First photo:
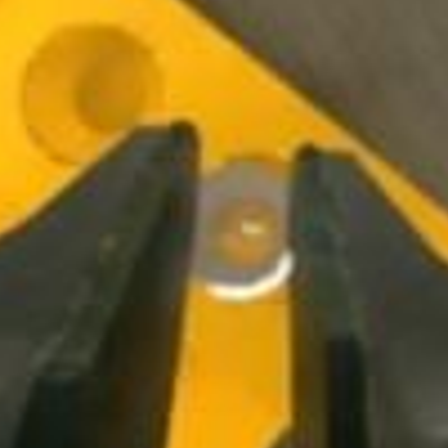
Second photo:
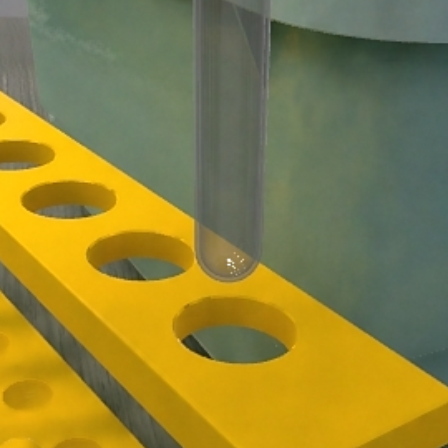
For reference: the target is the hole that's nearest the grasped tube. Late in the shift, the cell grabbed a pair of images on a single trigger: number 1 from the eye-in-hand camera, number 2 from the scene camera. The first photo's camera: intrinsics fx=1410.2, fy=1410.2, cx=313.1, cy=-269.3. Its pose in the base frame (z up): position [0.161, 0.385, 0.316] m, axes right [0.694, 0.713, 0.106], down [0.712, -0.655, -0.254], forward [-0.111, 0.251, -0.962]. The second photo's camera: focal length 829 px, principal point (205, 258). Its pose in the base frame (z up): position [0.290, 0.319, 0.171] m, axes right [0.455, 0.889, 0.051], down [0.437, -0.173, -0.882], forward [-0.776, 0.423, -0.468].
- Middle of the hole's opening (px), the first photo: (259, 227)
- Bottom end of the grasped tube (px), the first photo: (248, 232)
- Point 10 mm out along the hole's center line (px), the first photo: (263, 233)
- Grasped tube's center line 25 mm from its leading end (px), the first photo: (246, 231)
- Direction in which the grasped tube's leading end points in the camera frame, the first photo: [-0.03, 0.34, 0.94]
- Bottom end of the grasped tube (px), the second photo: (228, 280)
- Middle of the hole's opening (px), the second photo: (236, 326)
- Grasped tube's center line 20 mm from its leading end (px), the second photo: (229, 167)
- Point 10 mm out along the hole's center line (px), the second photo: (240, 277)
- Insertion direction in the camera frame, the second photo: [-0.05, 0.88, 0.47]
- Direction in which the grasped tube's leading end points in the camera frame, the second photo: [0.00, 0.93, 0.37]
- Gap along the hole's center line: 9.0 mm
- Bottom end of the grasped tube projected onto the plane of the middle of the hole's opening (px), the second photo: (224, 324)
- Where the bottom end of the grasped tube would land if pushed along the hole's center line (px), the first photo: (245, 227)
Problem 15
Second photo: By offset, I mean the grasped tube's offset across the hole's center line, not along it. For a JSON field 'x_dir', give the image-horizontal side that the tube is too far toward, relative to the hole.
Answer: left
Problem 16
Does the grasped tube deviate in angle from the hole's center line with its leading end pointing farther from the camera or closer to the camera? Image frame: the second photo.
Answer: Closer
